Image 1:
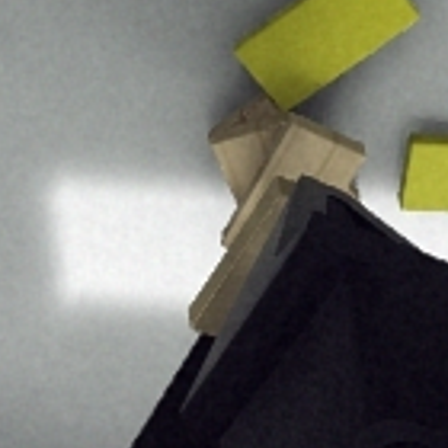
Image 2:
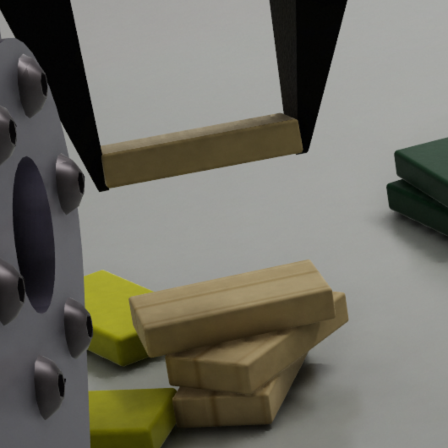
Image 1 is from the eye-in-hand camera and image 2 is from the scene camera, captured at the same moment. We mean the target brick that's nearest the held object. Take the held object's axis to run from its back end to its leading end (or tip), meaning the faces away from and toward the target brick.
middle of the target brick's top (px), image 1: [291, 204]
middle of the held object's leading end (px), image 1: [271, 258]
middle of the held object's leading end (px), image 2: [200, 166]
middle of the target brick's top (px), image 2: [229, 292]
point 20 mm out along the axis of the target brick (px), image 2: [214, 202]
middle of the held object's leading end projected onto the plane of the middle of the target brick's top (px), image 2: [222, 304]
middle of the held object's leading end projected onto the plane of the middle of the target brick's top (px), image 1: [274, 186]
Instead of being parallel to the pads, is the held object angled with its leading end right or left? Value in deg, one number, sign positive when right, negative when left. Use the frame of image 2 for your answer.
0
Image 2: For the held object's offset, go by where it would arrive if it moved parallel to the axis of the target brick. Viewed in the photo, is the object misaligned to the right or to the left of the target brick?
Left
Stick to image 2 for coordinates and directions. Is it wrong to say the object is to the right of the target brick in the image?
Yes
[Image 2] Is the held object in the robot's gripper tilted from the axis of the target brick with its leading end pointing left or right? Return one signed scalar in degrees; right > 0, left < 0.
1
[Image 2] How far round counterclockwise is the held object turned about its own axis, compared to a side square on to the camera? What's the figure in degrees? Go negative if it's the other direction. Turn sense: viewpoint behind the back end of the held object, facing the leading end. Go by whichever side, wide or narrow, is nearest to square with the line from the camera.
6
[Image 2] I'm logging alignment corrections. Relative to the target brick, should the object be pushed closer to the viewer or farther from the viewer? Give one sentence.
It should be pushed farther from the viewer.
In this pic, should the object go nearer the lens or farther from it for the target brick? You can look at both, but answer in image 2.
Farther
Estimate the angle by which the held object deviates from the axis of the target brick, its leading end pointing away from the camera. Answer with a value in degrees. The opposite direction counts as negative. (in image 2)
-12
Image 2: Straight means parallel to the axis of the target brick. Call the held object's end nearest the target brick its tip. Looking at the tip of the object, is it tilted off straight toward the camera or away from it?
Toward
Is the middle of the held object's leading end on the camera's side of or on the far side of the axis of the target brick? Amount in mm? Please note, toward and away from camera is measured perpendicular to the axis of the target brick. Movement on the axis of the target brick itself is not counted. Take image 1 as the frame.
5.1 mm to the camera's side
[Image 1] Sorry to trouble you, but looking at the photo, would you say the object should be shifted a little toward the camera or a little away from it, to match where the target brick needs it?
away
